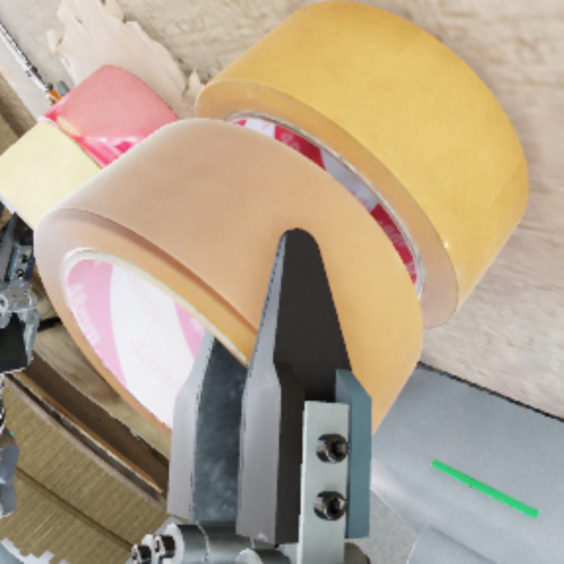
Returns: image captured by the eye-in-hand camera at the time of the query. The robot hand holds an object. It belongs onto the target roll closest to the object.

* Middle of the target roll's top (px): (313, 217)
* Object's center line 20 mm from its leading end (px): (221, 318)
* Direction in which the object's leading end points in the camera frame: [0.54, -0.54, 0.64]
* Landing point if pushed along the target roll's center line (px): (314, 219)
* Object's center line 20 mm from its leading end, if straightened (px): (216, 323)

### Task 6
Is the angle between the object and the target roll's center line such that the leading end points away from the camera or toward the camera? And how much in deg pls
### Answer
17° away

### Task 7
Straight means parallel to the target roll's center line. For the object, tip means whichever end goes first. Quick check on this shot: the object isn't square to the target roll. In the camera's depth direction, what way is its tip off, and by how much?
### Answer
Away from the camera, 17°
